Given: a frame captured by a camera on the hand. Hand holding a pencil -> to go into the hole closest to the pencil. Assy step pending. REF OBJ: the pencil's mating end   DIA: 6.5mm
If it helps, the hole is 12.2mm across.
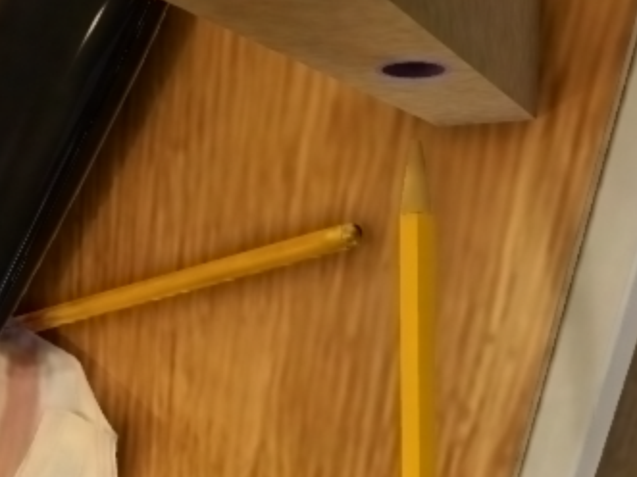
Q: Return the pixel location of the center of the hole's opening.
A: (413, 70)

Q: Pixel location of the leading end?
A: (416, 141)

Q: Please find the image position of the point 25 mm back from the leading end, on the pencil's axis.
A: (417, 271)

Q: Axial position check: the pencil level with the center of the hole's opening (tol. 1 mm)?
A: No

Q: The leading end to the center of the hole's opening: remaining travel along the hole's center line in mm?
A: 13 mm

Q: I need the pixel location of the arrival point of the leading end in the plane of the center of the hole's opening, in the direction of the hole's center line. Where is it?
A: (414, 67)

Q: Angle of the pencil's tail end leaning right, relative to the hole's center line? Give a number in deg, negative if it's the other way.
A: -1

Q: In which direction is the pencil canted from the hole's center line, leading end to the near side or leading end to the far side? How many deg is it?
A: 12 deg to the far side

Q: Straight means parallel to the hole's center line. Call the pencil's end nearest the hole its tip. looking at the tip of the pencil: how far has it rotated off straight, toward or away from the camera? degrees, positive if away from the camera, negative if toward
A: +12°
